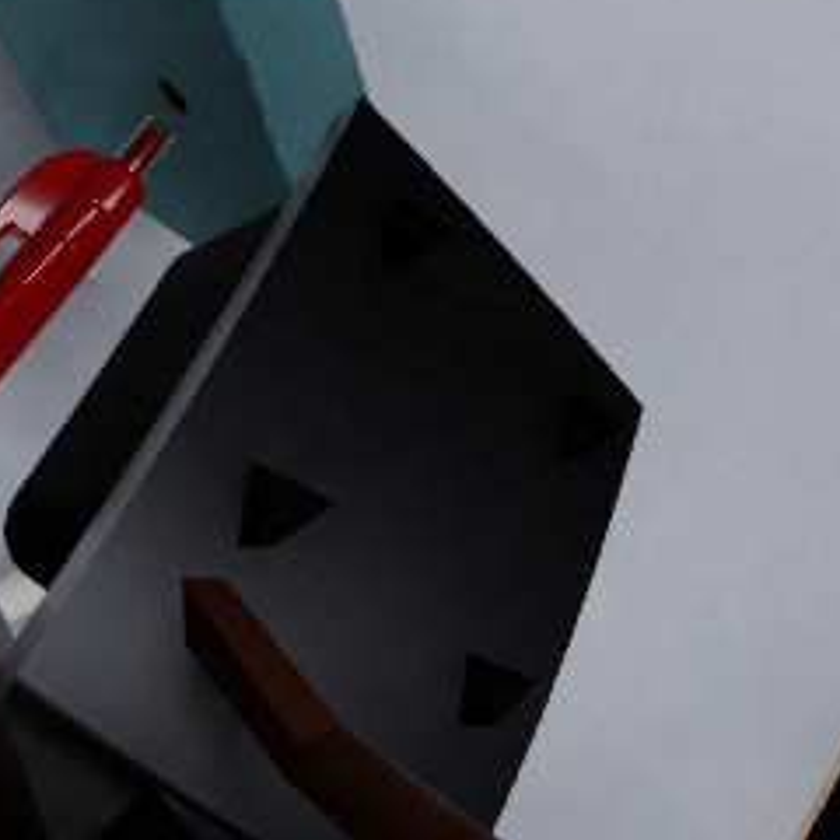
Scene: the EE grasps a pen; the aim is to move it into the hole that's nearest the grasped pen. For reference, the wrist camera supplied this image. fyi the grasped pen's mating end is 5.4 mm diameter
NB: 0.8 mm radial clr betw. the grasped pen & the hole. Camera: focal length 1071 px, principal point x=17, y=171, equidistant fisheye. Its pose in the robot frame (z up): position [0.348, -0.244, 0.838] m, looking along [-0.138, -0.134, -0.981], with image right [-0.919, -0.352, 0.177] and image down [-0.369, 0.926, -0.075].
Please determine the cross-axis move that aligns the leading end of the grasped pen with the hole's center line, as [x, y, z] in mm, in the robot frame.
[2.0, -1.3, -2.1]
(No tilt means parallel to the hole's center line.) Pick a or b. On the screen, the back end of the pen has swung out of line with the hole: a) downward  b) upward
a
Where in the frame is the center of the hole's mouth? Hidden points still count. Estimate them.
x=173, y=96
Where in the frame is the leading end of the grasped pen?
x=164, y=122
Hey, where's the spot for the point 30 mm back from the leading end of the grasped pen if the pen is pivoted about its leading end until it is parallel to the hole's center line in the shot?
x=21, y=234
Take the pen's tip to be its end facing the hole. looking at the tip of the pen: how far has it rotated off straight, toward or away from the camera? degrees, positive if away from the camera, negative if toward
+7°
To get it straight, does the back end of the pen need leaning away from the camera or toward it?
Away from the camera
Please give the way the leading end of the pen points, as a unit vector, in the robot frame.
[-0.34, -0.93, -0.13]
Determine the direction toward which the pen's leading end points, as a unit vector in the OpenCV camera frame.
[0.62, -0.73, 0.30]
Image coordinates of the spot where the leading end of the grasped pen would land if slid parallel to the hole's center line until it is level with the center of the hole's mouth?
x=185, y=106
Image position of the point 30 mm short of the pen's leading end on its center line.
x=53, y=261
